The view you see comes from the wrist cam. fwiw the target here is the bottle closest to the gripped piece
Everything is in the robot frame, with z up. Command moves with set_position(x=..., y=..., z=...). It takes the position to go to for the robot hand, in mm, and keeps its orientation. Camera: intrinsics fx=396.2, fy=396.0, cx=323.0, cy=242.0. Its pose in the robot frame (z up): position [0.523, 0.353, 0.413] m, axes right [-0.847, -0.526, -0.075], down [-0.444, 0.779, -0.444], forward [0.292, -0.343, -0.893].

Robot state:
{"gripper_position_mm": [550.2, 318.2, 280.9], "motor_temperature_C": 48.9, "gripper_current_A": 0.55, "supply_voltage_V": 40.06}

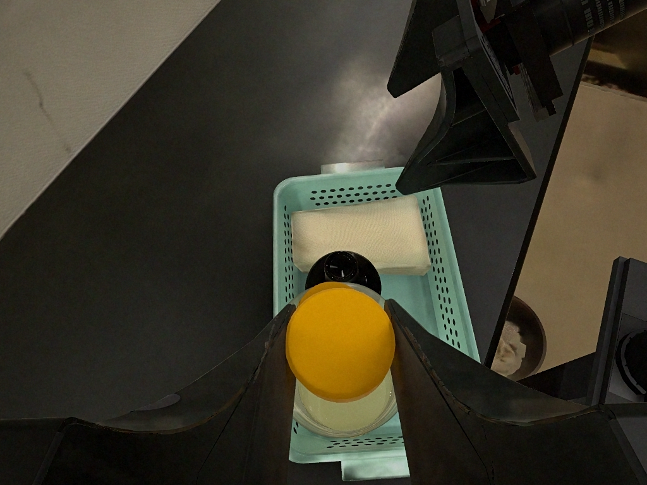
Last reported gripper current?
0.55 A
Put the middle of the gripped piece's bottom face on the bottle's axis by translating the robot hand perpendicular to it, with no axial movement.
set_position(x=562.7, y=305.8, z=280.9)
